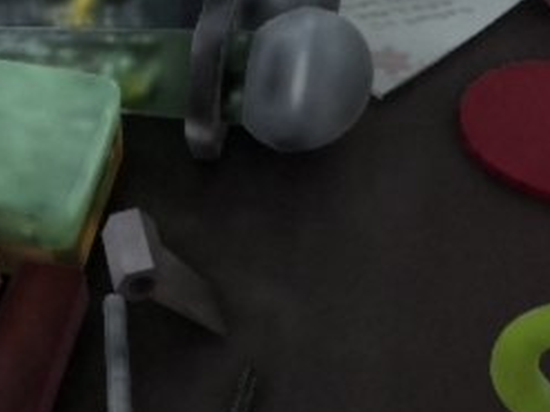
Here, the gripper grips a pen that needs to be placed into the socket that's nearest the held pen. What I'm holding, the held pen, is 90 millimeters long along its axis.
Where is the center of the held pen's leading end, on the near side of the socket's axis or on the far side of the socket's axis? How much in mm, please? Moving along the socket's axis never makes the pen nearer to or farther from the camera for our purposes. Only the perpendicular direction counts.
3.4 mm to the near side
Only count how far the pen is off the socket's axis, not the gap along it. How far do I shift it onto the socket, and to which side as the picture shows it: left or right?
9.6 mm to the right
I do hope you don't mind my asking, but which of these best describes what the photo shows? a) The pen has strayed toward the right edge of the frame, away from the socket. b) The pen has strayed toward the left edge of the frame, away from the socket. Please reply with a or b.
b
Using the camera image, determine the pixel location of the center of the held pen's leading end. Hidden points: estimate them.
x=114, y=298
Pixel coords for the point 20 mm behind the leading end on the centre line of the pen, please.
x=117, y=353
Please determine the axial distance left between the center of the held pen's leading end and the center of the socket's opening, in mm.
4.8
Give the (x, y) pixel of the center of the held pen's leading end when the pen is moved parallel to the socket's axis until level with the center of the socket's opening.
x=111, y=286
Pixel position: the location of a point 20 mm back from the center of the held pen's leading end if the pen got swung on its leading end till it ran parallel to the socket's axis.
x=125, y=353
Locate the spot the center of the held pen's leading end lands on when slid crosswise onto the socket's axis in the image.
x=145, y=297
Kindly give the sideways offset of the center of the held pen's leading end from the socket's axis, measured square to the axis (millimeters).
10.2
